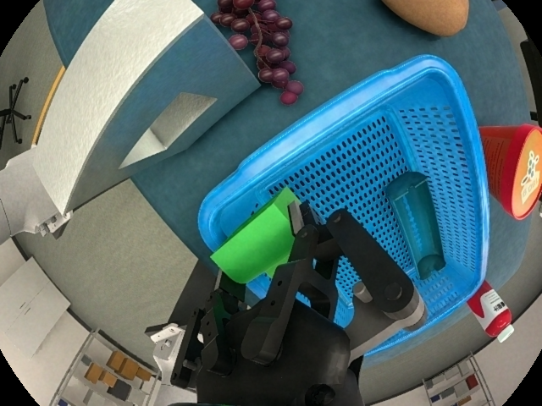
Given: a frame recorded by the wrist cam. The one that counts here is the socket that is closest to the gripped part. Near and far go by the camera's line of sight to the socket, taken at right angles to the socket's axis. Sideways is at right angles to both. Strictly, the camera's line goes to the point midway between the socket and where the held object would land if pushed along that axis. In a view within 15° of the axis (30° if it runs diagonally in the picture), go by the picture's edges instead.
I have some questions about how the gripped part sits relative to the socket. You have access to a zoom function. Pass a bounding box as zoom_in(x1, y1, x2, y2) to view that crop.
zoom_in(0, 50, 300, 350)
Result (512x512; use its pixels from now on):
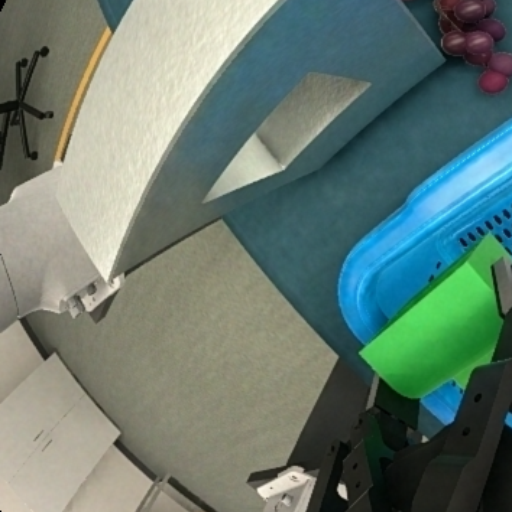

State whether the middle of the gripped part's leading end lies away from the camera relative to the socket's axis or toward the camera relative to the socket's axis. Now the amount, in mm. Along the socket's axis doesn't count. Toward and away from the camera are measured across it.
Hard to tell from this view: probably between 3 mm away and 13 mm away. A closer look or another angle would help.

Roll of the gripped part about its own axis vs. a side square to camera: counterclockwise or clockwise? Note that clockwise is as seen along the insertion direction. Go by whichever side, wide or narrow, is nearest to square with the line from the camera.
Counterclockwise

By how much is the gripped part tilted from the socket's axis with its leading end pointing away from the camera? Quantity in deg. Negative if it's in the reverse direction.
13.9

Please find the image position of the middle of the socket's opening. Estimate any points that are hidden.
[292, 133]

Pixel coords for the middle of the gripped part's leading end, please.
[429, 286]

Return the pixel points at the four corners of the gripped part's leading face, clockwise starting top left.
[407, 301], [489, 231], [467, 261], [357, 353]

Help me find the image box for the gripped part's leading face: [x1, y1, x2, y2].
[357, 231, 489, 353]

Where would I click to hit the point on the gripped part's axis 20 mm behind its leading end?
[459, 318]

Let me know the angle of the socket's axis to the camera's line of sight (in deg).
74.4

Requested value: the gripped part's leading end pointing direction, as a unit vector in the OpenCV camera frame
[-0.66, -0.75, -0.06]

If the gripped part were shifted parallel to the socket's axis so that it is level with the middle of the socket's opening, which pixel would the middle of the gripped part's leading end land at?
[302, 134]

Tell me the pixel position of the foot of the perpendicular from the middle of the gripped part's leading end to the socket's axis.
[430, 297]
